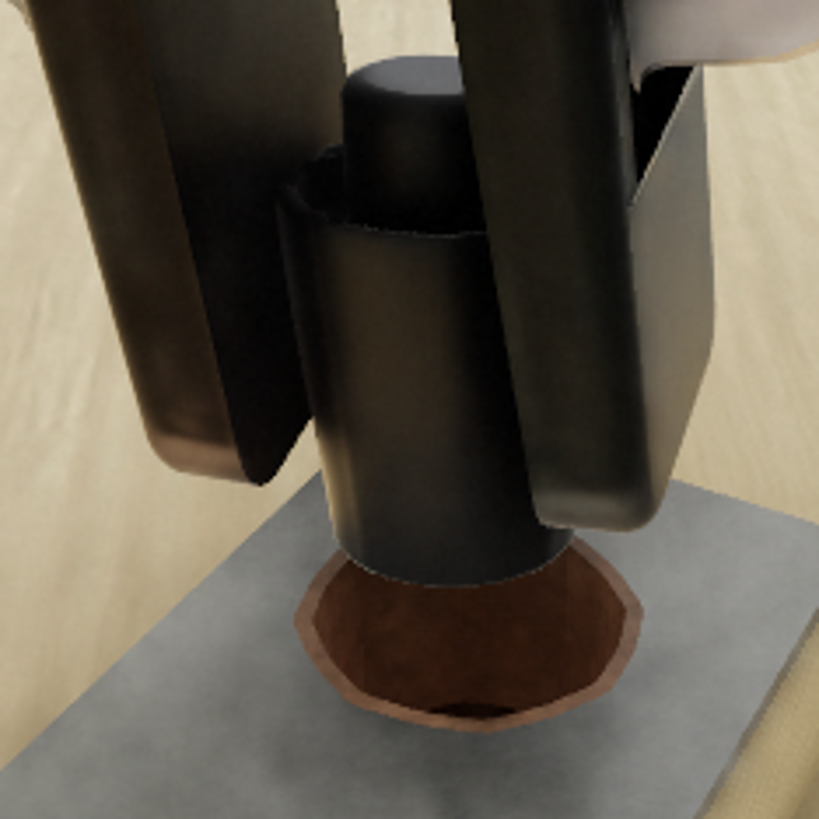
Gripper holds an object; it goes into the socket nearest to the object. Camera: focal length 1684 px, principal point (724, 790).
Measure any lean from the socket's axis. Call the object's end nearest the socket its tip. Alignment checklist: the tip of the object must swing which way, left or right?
left
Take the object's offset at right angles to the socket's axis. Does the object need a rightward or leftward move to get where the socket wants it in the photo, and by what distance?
Rightward, 1.0 mm
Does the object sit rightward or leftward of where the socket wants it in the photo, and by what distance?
Leftward, 1.0 mm
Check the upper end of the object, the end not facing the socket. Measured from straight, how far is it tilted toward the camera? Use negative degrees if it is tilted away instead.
-6°
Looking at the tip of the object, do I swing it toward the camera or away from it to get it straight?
Away
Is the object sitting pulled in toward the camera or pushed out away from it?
Pushed out away from the camera, 2.9 mm.
